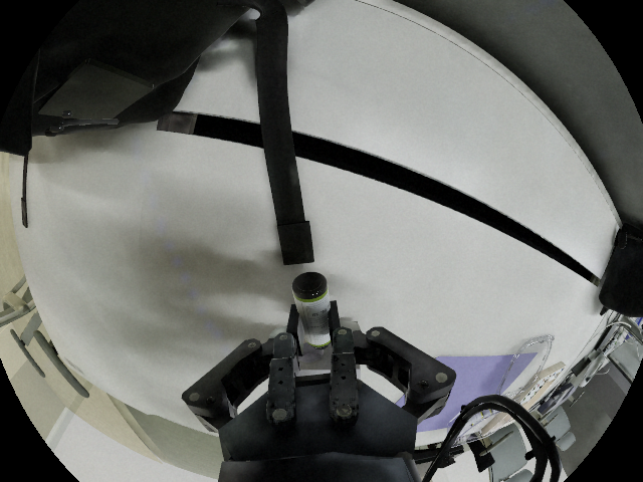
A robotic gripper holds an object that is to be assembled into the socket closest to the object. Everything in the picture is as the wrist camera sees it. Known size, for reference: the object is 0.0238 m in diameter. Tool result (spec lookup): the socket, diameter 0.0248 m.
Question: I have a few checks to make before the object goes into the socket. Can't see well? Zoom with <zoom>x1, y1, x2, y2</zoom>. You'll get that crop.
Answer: <zoom>250, 240, 390, 380</zoom>
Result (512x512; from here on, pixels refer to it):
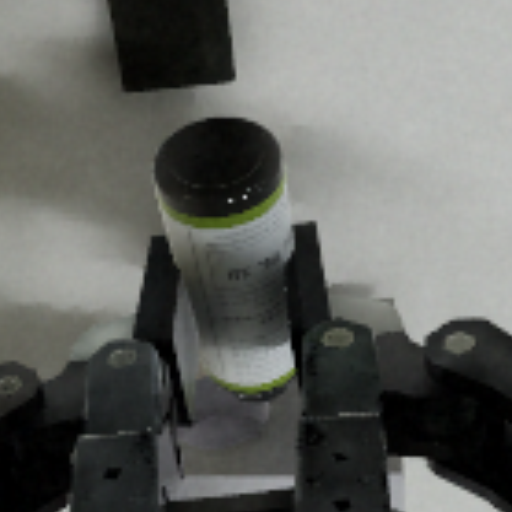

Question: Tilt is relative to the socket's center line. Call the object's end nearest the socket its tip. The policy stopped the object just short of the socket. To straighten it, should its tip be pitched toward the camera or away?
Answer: Its tip should be pitched toward the camera.

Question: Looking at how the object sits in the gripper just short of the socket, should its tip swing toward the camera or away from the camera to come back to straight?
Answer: Its tip should swing 10° toward the camera.

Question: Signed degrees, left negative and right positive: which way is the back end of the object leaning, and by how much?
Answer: -2°

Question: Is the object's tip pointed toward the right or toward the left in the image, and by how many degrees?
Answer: Toward the right, 2°

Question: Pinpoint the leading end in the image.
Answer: (258, 374)

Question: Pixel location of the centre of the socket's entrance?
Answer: (217, 410)

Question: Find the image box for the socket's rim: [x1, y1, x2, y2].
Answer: [166, 373, 269, 448]

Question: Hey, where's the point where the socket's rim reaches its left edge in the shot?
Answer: (166, 418)

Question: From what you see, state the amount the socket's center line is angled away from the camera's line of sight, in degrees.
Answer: 43 deg

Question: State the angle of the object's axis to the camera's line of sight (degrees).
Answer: 35 deg

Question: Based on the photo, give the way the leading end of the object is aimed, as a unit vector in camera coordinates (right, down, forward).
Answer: [0.11, 0.85, 0.52]

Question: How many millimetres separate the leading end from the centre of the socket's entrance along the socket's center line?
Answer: 9.6 mm

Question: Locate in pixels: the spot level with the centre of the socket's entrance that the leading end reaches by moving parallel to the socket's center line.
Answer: (262, 401)
